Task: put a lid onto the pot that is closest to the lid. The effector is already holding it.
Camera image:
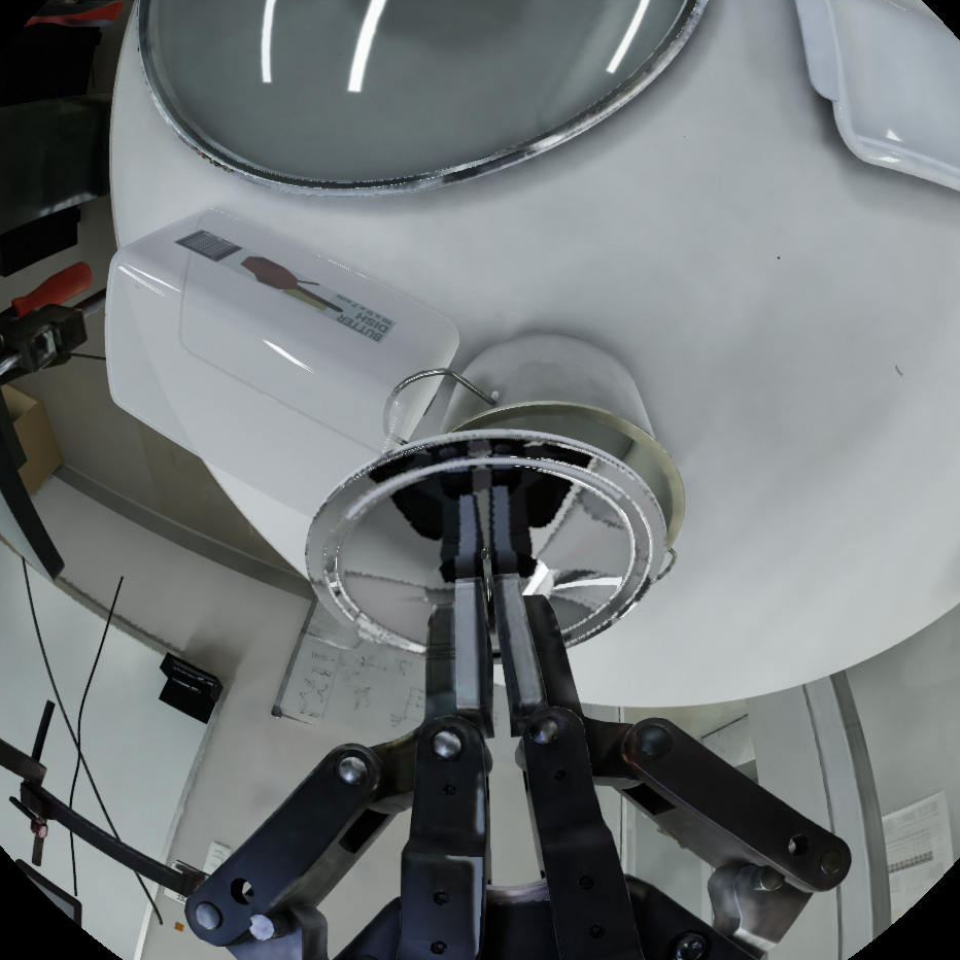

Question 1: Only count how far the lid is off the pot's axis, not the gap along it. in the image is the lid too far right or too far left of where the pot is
too far left
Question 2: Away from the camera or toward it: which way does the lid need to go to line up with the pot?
away
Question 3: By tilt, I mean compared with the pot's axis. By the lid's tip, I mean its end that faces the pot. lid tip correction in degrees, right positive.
9.6
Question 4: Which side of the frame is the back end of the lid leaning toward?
Right
